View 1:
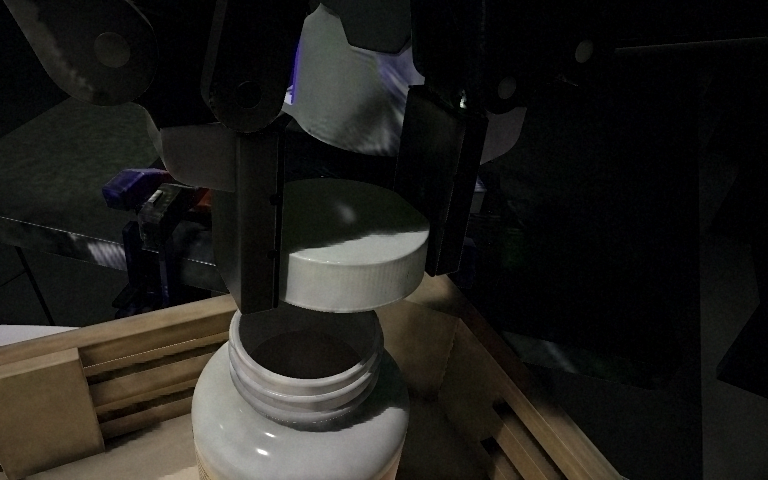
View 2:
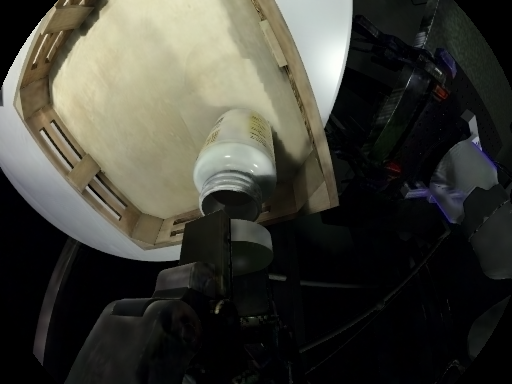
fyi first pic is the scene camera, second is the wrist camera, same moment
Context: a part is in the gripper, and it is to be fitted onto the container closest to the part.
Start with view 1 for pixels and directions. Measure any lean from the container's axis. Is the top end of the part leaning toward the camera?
No
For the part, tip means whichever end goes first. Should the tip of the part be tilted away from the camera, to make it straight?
Yes
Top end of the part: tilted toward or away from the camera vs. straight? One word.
away
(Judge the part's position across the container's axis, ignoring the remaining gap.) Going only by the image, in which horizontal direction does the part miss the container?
Rightward
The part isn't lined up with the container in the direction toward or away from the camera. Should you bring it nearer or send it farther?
Nearer
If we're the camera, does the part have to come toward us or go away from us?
toward us
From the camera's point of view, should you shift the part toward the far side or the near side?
The near side
